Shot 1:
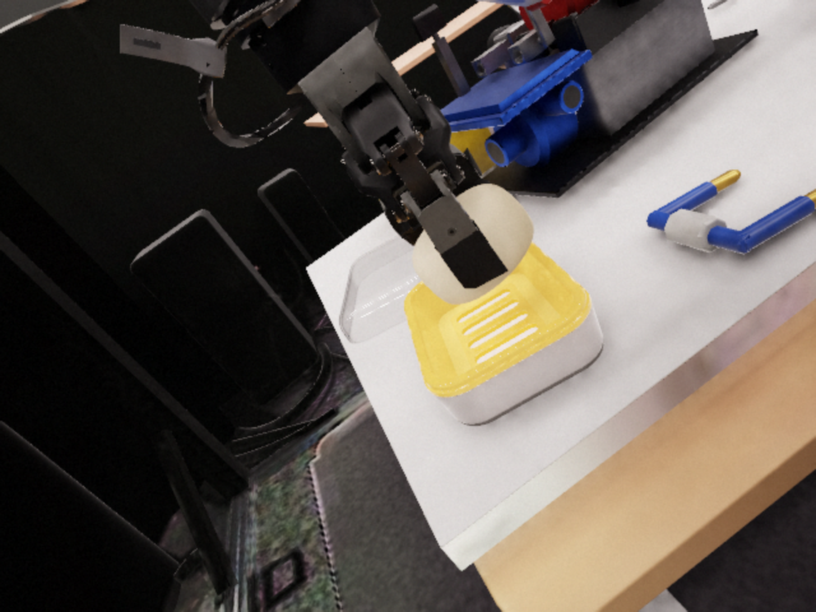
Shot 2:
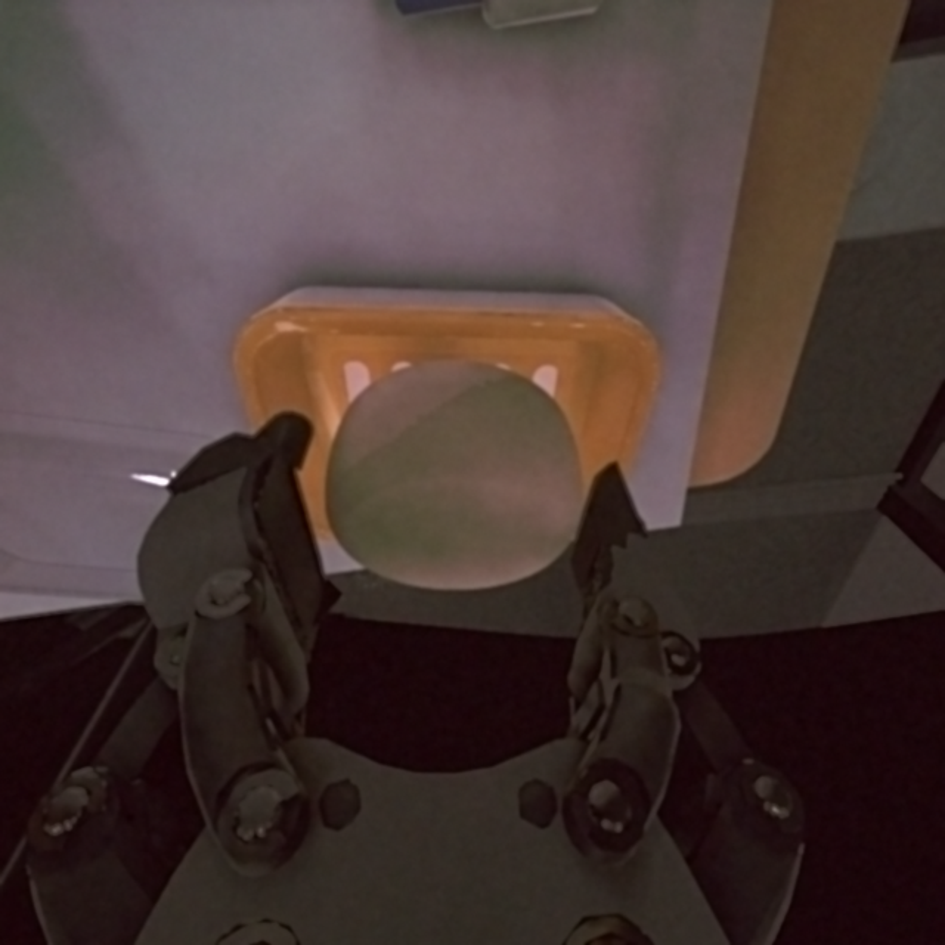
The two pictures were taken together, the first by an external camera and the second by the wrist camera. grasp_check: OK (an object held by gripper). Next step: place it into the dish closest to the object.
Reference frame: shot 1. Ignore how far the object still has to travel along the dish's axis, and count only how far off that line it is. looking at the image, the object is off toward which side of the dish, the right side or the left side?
the right side
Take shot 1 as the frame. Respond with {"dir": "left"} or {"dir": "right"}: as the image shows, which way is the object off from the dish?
{"dir": "right"}
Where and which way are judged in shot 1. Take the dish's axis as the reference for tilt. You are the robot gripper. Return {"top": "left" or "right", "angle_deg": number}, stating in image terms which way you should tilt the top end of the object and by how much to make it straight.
{"top": "right", "angle_deg": 13}
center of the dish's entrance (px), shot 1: (478, 296)
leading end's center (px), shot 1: (488, 262)
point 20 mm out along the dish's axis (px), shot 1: (462, 269)
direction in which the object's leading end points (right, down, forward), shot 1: [0.69, 0.62, 0.37]
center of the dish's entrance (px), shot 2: (451, 452)
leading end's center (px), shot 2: (456, 444)
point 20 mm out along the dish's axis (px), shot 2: (451, 491)
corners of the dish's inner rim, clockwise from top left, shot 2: (238, 331), (657, 341), (598, 535), (297, 535)
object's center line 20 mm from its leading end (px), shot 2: (454, 501)
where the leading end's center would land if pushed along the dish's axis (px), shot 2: (455, 415)
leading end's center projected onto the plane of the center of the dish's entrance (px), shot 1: (500, 284)
